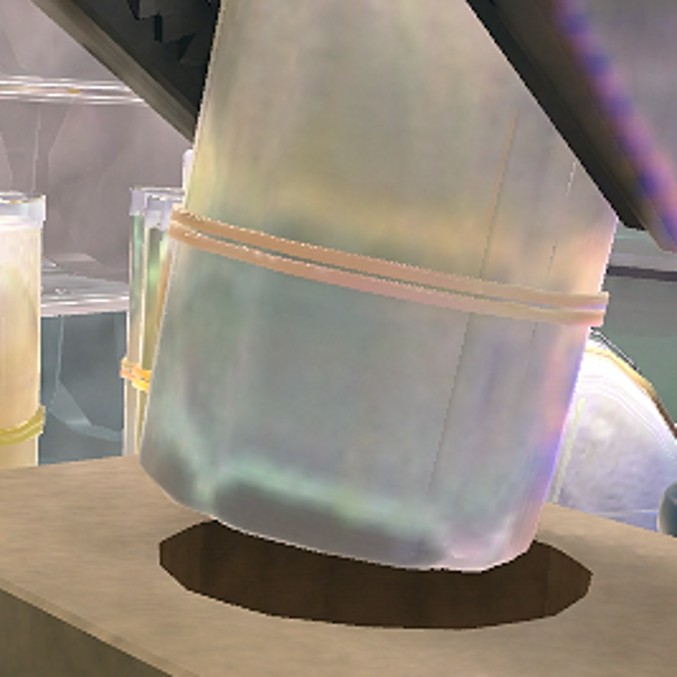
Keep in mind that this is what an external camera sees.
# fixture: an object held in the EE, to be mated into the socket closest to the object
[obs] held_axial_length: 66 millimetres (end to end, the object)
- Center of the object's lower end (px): (331, 509)
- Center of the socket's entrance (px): (372, 562)
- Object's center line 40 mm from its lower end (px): (425, 83)
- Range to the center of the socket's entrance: 14.8 cm
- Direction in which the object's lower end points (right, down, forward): [-0.20, 0.96, 0.20]
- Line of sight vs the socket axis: 75 deg
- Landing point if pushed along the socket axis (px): (329, 543)
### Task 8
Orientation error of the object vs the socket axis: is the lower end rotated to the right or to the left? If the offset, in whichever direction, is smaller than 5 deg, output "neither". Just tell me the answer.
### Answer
Left
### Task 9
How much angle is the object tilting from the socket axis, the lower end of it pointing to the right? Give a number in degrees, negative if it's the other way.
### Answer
-9
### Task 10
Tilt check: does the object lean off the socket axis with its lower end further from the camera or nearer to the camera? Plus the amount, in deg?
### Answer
Nearer, 1 deg
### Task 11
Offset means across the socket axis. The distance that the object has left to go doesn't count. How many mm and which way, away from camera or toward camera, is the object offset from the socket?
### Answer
5.6 mm away from the camera.
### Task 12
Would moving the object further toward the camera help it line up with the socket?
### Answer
Yes
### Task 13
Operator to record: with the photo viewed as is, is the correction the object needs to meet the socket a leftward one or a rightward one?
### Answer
Rightward
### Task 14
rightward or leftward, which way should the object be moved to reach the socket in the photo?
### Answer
rightward
